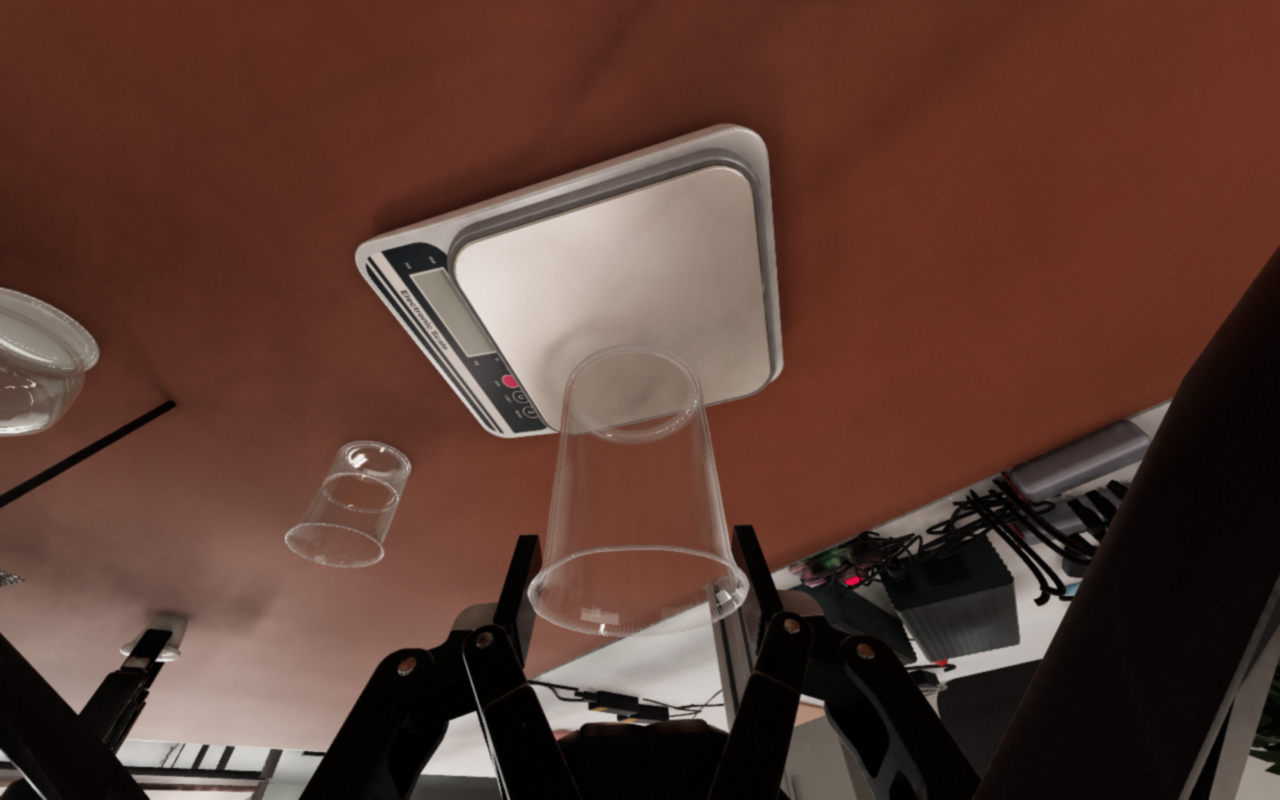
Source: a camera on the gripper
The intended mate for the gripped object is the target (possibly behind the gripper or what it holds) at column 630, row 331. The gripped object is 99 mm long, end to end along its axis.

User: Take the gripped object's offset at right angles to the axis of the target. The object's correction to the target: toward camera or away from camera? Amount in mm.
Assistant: Toward camera, 16 mm.
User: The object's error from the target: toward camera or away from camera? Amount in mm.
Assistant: Away from camera, 16 mm.
